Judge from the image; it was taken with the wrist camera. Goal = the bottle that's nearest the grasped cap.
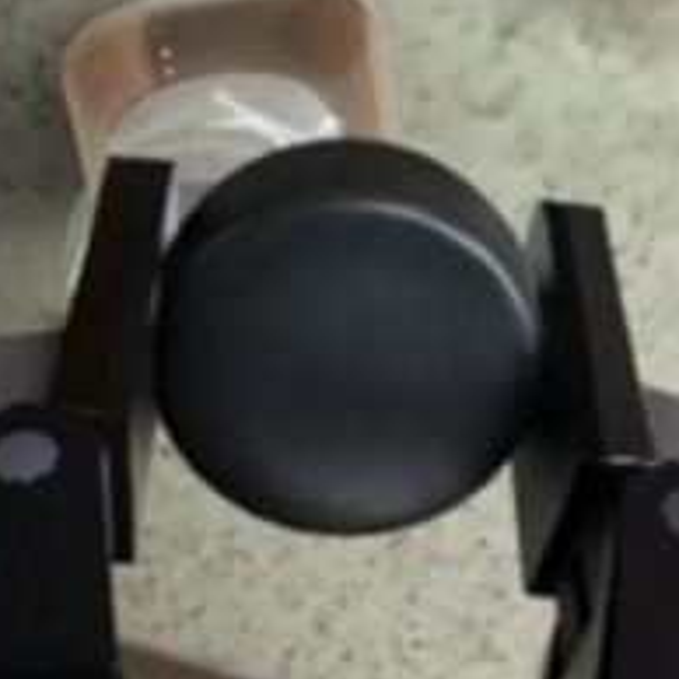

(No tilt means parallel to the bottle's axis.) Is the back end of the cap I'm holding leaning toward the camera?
No.
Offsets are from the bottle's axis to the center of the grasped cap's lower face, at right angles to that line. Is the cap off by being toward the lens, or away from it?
Toward the lens, 6 mm.
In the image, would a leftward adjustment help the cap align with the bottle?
Yes
